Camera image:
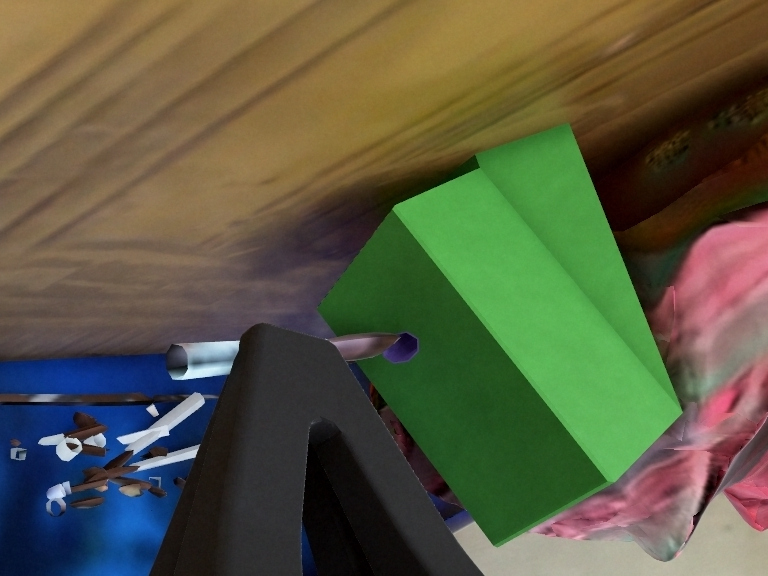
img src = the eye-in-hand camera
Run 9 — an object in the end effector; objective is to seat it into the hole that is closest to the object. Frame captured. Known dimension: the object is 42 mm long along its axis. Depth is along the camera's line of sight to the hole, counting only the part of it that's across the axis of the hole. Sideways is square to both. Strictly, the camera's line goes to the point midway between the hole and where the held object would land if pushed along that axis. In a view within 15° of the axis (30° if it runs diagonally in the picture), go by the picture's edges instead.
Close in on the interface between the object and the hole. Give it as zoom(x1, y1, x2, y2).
zoom(320, 300, 440, 420)
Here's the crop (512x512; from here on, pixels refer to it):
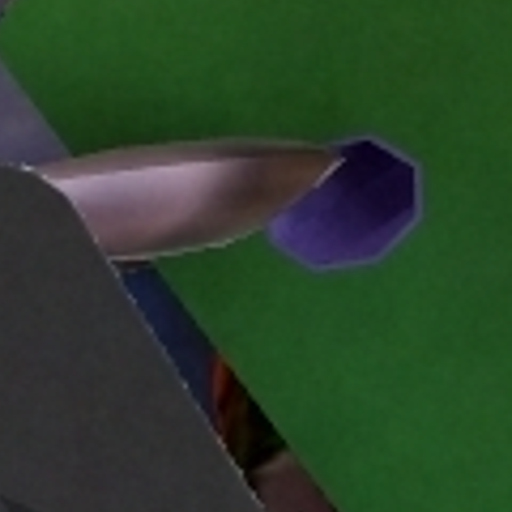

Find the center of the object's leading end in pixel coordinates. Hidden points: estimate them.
(297, 192)

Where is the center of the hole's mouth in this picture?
(342, 204)

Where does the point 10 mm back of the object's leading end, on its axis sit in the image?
(120, 206)

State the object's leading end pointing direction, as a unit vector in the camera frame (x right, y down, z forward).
[0.64, 0.00, 0.77]

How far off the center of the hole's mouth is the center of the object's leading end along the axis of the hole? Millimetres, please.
2.6 mm

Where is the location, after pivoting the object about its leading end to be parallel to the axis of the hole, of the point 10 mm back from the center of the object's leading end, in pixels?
(114, 301)

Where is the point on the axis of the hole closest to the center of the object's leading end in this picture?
(298, 231)

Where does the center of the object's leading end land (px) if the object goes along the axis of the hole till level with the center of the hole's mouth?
(341, 165)

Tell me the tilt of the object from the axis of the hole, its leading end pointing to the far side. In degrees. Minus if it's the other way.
14

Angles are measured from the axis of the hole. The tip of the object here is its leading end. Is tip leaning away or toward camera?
away

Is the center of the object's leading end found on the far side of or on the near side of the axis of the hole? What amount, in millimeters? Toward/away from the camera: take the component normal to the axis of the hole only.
near side, 1.2 mm

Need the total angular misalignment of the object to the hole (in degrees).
21°
